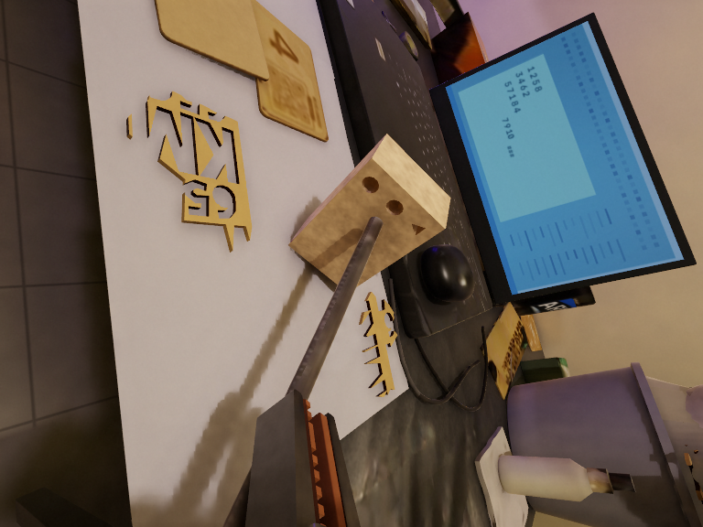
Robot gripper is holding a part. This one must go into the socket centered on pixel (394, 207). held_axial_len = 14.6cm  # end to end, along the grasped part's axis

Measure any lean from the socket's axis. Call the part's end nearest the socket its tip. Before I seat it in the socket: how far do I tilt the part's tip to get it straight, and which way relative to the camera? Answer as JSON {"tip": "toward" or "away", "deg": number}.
{"tip": "away", "deg": 8}
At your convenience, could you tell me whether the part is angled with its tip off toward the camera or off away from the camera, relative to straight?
Toward
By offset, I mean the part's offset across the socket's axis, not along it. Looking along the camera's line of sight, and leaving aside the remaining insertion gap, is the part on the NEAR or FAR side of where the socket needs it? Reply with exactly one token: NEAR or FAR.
FAR
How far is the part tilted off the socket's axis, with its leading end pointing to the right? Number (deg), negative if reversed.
1
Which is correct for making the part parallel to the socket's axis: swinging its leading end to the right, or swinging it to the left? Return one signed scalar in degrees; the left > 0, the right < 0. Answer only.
1
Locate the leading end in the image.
[375, 222]
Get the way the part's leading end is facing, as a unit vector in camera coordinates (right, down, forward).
[0.34, -0.73, 0.60]
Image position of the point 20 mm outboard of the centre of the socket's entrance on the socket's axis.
[385, 230]
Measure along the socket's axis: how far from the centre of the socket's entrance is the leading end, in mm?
4.2 mm
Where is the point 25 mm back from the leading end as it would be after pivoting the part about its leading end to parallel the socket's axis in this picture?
[362, 251]
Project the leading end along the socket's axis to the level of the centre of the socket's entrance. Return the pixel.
[377, 217]
